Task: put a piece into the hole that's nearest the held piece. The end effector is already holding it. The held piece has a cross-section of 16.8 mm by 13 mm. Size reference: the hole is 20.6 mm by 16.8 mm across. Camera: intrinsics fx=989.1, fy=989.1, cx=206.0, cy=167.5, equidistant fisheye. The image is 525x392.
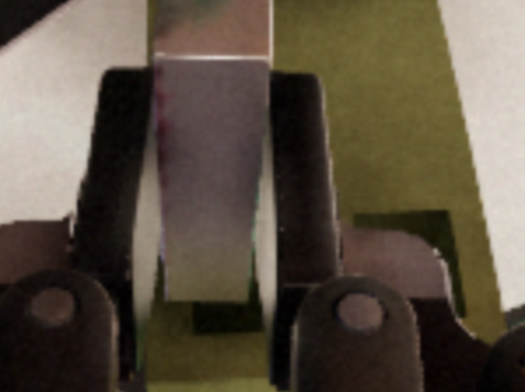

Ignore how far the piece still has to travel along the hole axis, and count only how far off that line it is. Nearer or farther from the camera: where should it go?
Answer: nearer
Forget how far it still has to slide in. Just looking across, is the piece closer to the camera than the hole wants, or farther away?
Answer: farther away
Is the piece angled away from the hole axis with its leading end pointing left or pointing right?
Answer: Left
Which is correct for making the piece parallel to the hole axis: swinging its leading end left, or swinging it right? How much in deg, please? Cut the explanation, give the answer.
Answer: Right, 3.3 degrees
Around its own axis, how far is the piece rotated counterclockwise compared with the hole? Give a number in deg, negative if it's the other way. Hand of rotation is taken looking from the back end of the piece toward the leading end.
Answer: -3.7
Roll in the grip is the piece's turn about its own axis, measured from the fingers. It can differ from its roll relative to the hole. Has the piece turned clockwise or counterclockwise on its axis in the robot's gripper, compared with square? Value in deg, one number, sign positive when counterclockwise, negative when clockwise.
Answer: -0.9
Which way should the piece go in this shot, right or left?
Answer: It should go right.
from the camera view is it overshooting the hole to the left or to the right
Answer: to the left
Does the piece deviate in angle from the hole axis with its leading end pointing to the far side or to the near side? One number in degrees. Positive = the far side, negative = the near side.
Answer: -0.7
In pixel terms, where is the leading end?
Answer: (208, 256)
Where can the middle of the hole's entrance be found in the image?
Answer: (234, 275)
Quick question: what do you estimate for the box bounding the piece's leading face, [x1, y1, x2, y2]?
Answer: [164, 211, 249, 304]
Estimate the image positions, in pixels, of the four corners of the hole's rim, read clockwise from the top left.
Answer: (181, 223), (281, 218), (290, 330), (183, 335)
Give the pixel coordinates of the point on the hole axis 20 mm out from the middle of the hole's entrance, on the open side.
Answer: (230, 212)
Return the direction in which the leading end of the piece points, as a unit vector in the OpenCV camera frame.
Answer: [-0.01, 0.56, 0.83]
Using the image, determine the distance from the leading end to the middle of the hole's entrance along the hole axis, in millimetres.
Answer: 3.5 mm
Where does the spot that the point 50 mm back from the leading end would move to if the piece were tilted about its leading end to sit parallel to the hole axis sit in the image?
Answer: (187, 56)
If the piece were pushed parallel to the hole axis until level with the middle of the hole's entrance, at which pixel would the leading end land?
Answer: (209, 267)
